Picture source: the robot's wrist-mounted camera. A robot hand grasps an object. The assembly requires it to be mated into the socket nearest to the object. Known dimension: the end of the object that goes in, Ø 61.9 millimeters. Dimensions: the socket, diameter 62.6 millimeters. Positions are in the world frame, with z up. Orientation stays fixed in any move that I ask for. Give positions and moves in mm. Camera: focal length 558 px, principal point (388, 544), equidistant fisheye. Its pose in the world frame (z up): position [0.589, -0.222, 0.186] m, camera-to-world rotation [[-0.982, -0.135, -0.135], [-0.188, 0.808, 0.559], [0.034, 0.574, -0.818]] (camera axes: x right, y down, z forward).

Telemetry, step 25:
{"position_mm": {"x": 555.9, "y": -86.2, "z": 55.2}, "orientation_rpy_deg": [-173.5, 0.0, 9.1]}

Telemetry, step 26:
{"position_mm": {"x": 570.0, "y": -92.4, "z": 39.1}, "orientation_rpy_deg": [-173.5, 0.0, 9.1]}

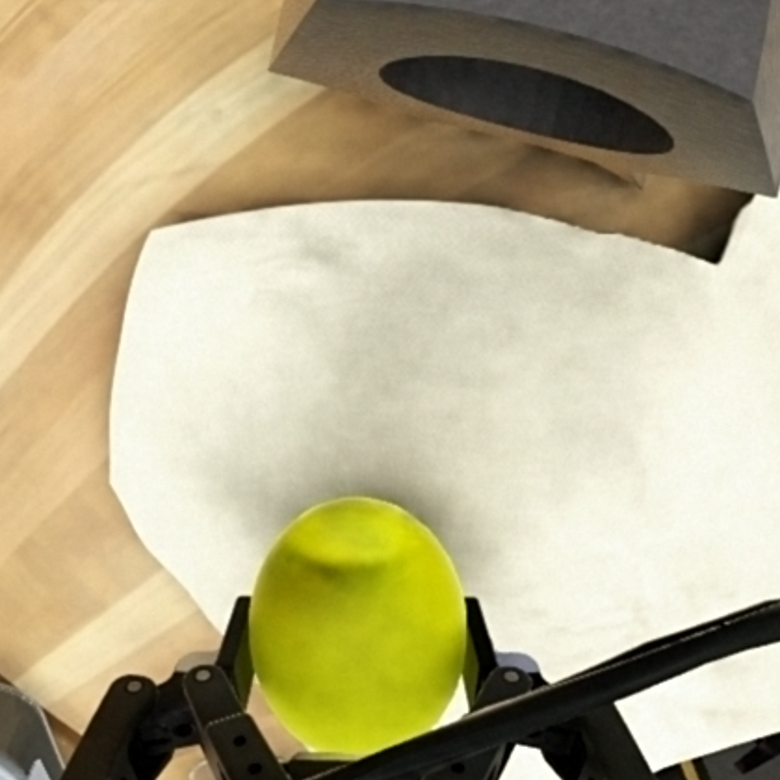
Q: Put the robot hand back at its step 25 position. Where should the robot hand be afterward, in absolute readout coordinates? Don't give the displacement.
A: {"x": 555.9, "y": -86.2, "z": 55.2}
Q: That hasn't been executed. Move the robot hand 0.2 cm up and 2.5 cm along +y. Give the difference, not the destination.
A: {"x": 0.0, "y": 25.0, "z": 2.0}
